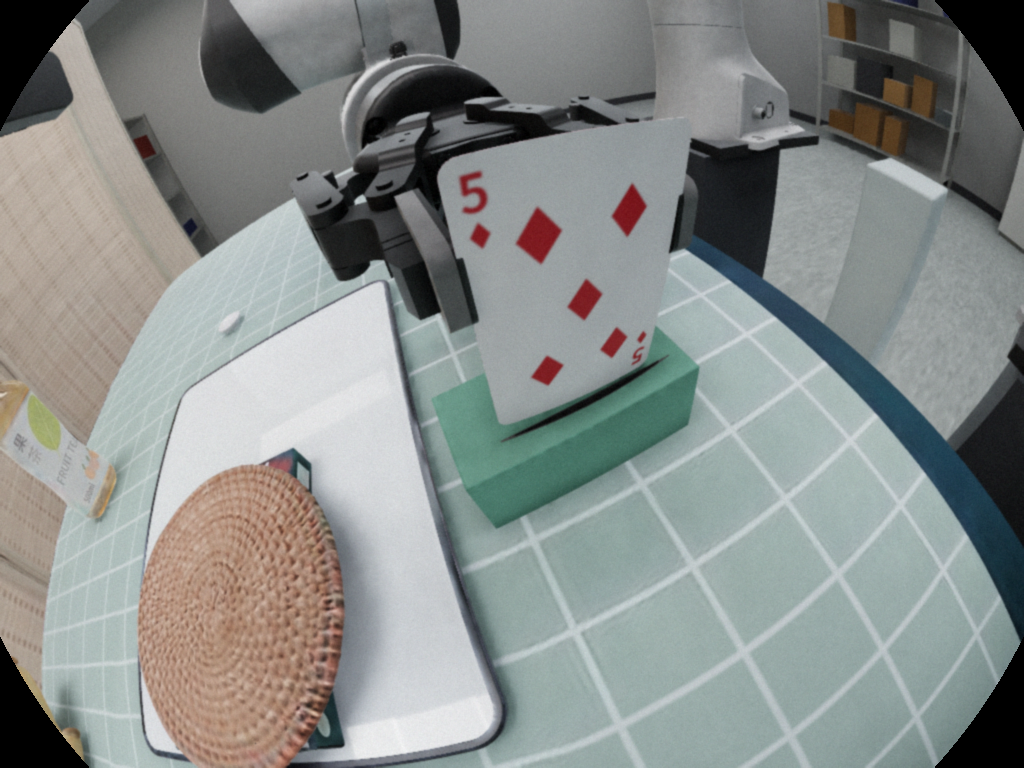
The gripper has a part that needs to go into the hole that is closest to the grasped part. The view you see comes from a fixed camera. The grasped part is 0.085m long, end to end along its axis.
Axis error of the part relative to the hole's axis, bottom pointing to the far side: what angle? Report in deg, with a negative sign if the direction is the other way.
6

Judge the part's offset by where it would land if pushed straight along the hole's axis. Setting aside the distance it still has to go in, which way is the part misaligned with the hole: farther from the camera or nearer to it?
Farther

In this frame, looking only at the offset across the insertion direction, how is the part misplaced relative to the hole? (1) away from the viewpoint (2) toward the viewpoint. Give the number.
1

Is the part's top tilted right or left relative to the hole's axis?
right

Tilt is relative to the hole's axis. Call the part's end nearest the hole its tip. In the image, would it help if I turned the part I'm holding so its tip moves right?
Yes
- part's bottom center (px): (578, 394)
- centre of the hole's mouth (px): (592, 399)
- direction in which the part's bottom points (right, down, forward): [0.10, 0.57, 0.81]
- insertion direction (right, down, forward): [0.23, 0.64, 0.74]
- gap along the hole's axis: 2 mm
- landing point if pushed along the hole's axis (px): (579, 399)
